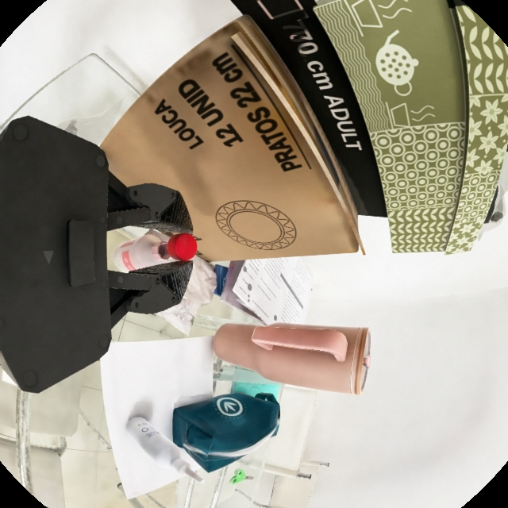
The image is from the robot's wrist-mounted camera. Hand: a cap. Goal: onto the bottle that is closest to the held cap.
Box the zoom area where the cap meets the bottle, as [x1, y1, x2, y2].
[120, 200, 220, 300]
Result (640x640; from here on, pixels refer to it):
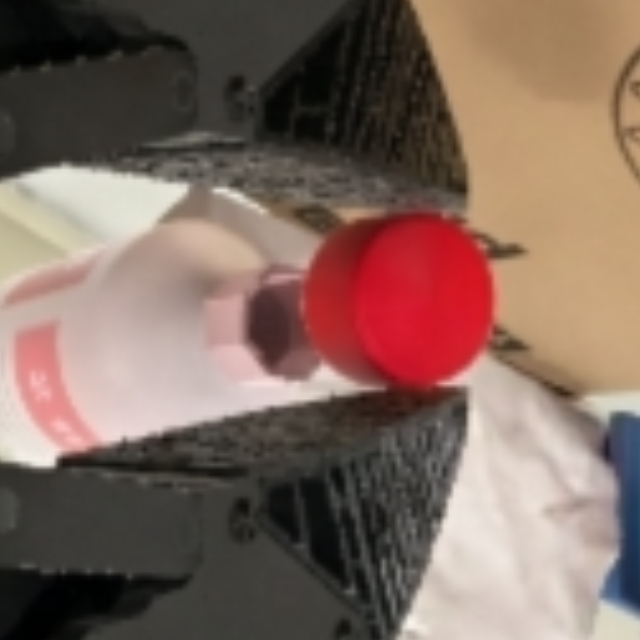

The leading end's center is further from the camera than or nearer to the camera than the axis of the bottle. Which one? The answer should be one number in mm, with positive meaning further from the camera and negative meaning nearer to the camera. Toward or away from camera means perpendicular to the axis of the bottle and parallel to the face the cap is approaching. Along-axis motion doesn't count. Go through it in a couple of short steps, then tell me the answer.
Leading end at (372, 302), bottle at (290, 321)
Gap along the axis ≈ 26.0 mm
Pushed straight on, it lands at (277, 319)
Its miss has a component of 12.7 px nearer to the camera
Scale that way ≈ 5.33 px/mm
Offset = 12.7 / 5.33 = 2.4 mm
=> -2.4

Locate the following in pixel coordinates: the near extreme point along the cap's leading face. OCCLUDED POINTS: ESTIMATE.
(298, 314)

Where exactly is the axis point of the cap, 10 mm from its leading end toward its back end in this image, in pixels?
(408, 300)

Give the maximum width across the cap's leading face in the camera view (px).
170

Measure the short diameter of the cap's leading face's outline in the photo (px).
144

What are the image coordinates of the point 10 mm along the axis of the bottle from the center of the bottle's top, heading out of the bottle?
(325, 315)

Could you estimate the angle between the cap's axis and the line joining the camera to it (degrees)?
30

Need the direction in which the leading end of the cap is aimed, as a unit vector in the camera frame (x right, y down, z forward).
[-0.76, 0.00, 0.65]

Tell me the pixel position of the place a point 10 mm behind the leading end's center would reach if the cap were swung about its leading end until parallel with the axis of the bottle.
(414, 294)
